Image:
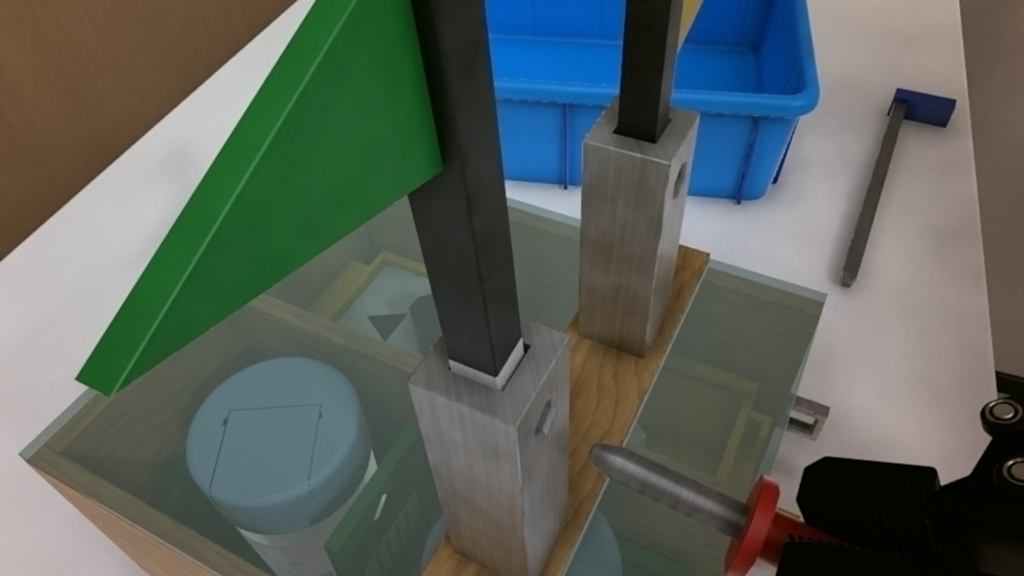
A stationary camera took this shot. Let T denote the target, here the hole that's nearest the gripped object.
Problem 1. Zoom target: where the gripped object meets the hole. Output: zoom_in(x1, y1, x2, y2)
zoom_in(490, 280, 780, 570)
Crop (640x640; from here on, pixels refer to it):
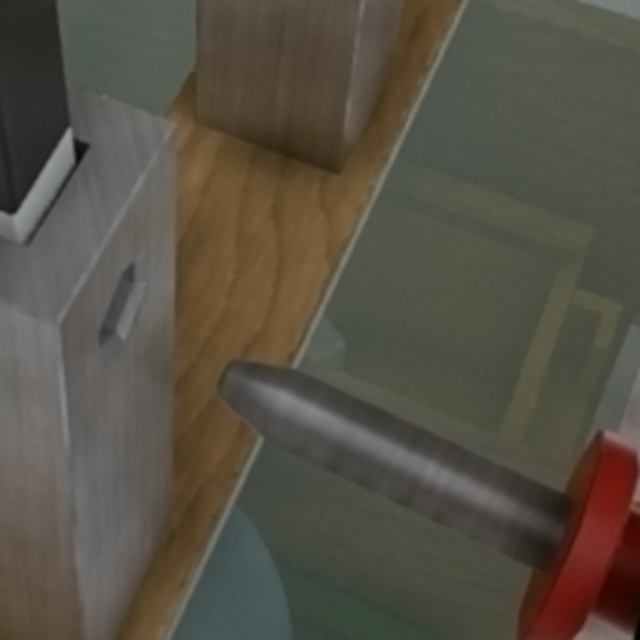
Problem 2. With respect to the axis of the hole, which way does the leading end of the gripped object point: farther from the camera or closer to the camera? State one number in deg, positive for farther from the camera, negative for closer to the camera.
-4
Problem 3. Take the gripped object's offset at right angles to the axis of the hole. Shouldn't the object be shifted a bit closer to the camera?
Yes
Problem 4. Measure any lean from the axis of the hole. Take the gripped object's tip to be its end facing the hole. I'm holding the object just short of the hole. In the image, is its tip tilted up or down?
Up
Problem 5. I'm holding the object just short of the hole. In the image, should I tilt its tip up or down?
Down
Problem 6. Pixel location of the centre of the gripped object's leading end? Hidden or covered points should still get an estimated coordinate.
(222, 376)
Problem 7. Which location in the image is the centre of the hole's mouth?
(122, 307)
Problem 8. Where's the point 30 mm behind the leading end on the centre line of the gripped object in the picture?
(597, 553)
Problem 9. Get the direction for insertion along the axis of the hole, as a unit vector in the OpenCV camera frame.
[-0.89, -0.31, 0.35]
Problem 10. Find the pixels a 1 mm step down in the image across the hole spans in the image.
13.0
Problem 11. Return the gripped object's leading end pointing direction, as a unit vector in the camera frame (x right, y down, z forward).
[-0.89, -0.37, 0.28]
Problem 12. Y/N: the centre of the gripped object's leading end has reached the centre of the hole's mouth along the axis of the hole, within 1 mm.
no
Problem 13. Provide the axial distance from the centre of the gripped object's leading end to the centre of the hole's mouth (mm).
8 mm
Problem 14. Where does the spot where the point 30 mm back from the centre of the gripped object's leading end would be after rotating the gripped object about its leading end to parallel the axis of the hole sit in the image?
(607, 537)
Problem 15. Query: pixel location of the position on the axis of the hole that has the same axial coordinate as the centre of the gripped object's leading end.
(222, 348)
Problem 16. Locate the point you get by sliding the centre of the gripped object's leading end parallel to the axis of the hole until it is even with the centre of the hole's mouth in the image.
(126, 336)
